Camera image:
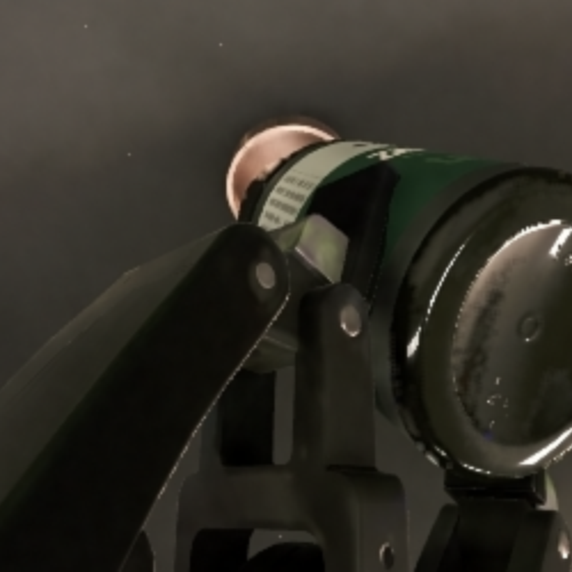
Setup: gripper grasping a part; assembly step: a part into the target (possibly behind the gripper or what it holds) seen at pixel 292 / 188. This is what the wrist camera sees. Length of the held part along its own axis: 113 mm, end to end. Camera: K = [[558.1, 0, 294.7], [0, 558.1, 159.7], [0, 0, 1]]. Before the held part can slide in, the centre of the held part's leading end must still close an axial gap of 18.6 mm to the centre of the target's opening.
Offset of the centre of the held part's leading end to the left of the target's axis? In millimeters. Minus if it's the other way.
-1.0
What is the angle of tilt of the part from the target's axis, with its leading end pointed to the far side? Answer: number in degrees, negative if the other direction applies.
+9.8
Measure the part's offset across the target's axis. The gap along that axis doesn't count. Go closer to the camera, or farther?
Closer.
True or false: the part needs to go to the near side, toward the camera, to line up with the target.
True
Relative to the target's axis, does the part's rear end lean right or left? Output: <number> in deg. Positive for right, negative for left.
+23.4
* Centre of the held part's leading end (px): (297, 218)
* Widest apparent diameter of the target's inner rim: 121 px
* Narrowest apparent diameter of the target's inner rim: 110 px
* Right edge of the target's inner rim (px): (352, 182)
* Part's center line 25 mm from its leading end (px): (329, 232)
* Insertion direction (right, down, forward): [-0.04, -0.32, 0.95]
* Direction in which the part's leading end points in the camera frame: [-0.42, -0.10, 0.90]
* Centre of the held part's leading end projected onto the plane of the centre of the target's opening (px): (295, 199)
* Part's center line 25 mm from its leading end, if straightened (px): (300, 249)
